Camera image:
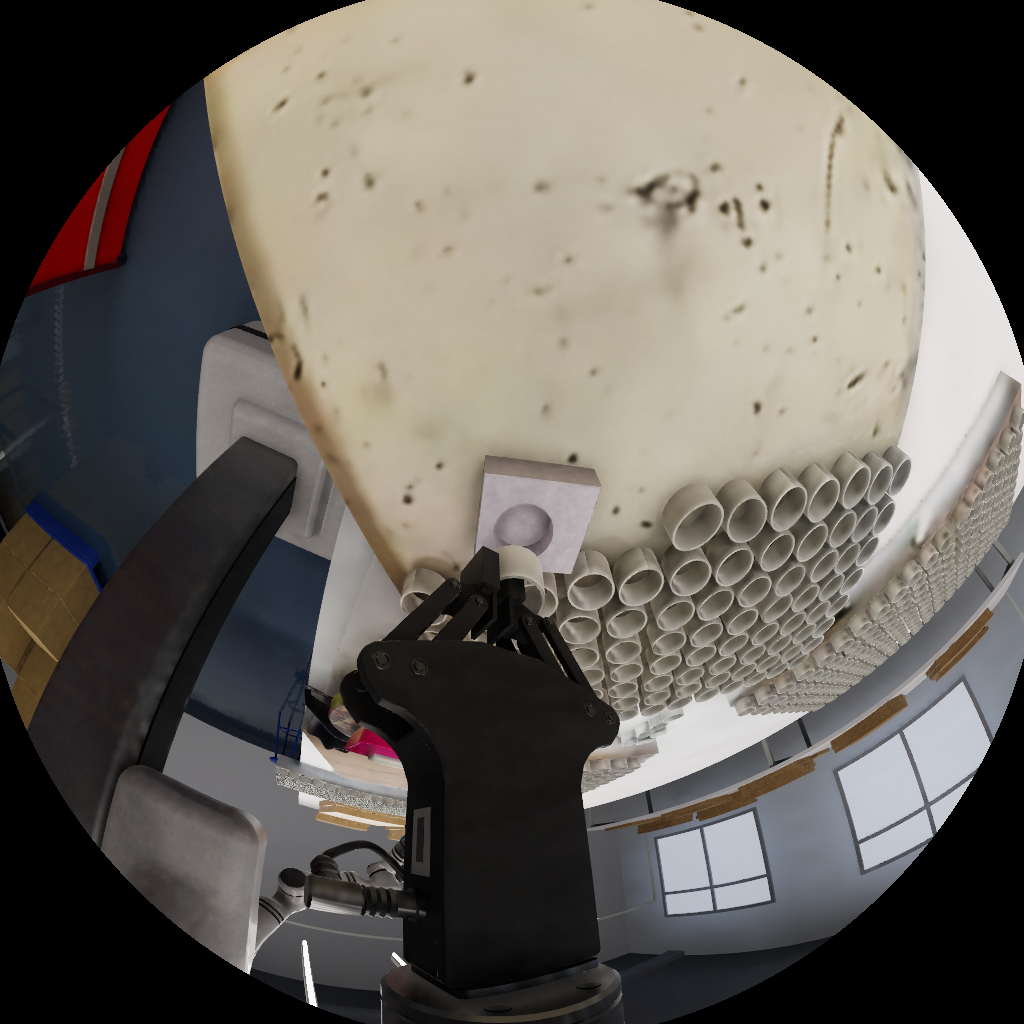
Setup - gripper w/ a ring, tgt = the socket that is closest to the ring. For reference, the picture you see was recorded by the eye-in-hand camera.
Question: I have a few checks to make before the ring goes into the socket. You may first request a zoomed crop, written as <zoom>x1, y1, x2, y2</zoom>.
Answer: <zoom>440, 480, 590, 630</zoom>
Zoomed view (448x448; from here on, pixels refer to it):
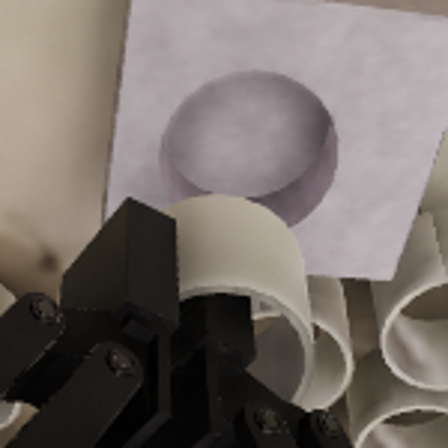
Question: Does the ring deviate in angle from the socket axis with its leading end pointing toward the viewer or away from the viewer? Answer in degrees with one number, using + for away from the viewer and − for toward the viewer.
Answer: 1
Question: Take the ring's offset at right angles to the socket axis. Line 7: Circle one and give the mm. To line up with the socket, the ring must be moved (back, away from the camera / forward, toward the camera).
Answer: Forward, toward the camera, 5.5 mm
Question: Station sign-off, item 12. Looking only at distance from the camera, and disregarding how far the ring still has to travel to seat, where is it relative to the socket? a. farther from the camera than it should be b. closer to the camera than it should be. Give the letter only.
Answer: a
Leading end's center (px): (212, 279)
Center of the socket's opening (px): (248, 161)
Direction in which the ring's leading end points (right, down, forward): [-0.03, -0.59, 0.81]
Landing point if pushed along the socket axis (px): (208, 188)
